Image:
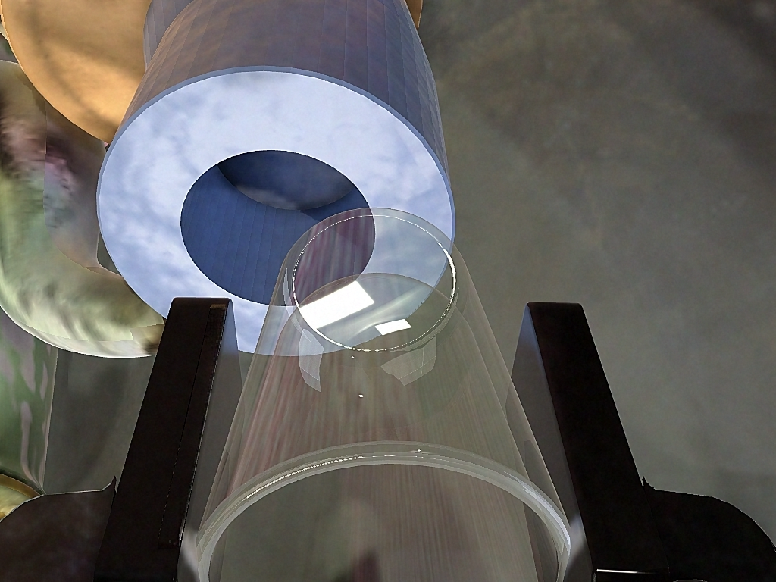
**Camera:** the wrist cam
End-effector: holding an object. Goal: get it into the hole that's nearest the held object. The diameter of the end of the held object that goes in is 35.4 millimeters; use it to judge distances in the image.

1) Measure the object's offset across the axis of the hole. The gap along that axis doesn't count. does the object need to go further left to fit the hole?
yes
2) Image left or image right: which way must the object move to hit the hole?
Image left
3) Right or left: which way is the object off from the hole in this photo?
It's off to the right.
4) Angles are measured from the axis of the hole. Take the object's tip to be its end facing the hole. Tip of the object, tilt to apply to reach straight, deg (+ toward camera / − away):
8°
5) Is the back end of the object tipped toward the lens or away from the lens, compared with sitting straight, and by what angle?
Toward the lens, 8°
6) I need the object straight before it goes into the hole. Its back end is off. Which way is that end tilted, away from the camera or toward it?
Toward the camera.
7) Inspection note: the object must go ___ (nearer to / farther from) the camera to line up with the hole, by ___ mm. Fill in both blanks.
Farther from, 8.0 mm
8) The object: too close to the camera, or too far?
Too close
